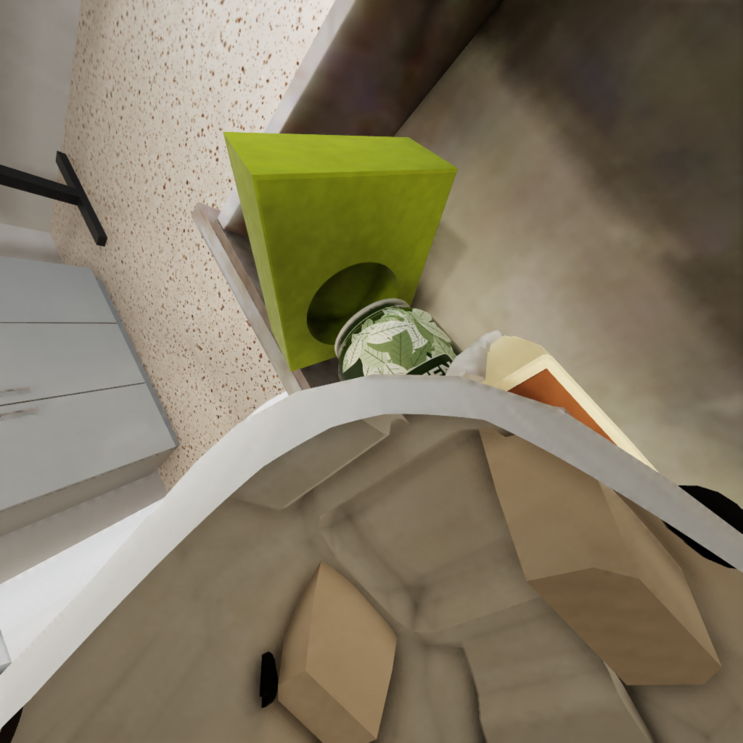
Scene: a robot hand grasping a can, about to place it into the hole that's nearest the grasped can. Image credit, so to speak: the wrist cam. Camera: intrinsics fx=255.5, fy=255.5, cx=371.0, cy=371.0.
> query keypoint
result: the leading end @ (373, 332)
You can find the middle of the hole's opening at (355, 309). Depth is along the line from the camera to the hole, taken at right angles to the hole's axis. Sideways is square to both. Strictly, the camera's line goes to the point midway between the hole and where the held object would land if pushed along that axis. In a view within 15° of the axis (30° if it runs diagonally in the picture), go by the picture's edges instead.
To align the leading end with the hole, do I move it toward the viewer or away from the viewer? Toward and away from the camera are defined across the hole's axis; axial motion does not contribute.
Away

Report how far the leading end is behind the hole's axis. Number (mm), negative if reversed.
-4.2

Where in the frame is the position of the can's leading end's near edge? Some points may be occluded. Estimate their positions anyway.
(357, 310)

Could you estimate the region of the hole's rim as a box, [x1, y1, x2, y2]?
[306, 262, 398, 345]

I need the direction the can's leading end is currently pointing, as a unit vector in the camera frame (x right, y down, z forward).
[-0.49, -0.76, 0.42]

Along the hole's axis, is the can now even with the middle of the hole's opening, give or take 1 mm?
No

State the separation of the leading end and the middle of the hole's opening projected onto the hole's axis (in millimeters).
27.5 mm

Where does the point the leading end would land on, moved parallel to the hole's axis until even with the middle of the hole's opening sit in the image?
(353, 305)
